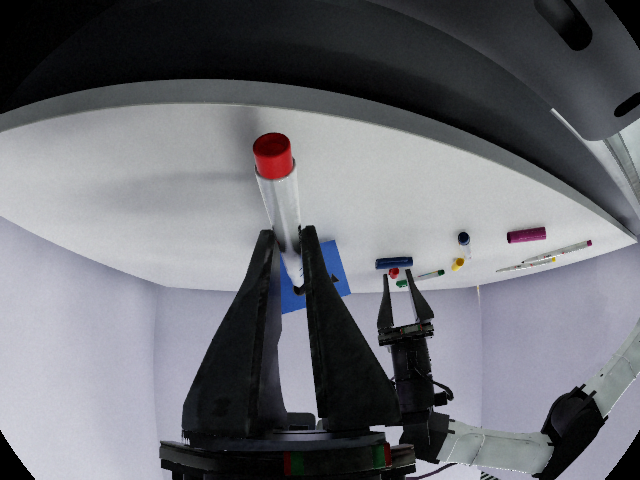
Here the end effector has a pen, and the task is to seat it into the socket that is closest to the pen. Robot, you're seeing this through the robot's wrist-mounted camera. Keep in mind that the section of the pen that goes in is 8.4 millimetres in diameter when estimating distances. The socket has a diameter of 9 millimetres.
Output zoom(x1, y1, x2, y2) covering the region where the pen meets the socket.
zoom(250, 240, 350, 340)
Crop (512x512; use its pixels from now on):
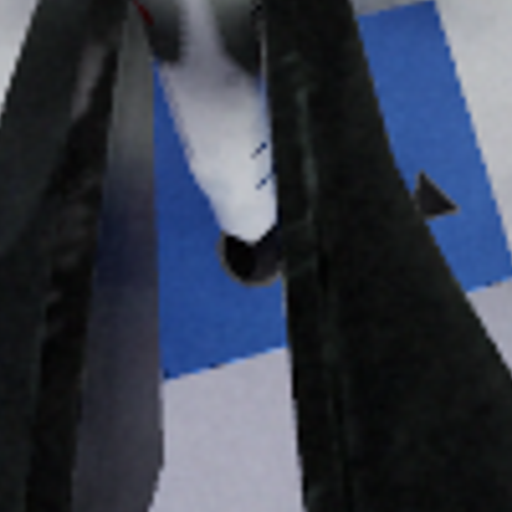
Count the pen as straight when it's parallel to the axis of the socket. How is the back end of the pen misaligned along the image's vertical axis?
Tilted up
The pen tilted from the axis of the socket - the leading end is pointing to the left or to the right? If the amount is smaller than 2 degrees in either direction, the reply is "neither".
Right
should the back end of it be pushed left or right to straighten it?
right
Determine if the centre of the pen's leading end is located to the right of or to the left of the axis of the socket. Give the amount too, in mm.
1 mm left
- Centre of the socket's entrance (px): (255, 249)
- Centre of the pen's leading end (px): (252, 237)
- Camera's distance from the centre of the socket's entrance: 18.6 cm
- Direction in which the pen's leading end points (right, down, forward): [-0.02, 0.41, 0.91]
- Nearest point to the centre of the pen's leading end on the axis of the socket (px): (258, 248)
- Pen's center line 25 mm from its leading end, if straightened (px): (290, 217)
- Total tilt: 15.7 degrees
